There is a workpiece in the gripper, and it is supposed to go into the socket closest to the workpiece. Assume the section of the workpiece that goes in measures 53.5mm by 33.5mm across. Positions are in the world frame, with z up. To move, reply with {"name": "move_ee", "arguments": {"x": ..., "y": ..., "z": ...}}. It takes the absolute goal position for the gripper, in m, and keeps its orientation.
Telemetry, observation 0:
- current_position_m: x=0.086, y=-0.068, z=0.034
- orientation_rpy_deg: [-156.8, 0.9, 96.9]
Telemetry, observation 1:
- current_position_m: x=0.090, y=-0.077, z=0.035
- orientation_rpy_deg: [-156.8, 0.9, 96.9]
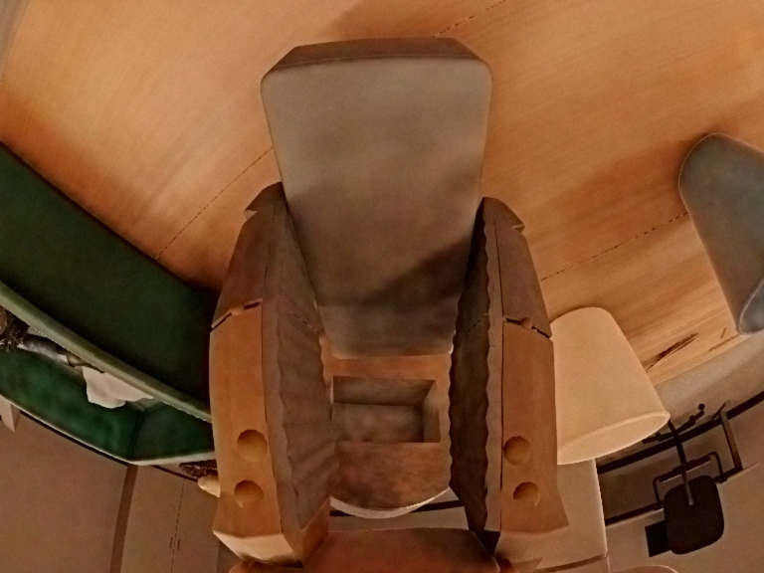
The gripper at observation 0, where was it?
x=0.086, y=-0.068, z=0.034
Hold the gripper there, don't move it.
{"name": "move_ee", "arguments": {"x": 0.090, "y": -0.077, "z": 0.035}}
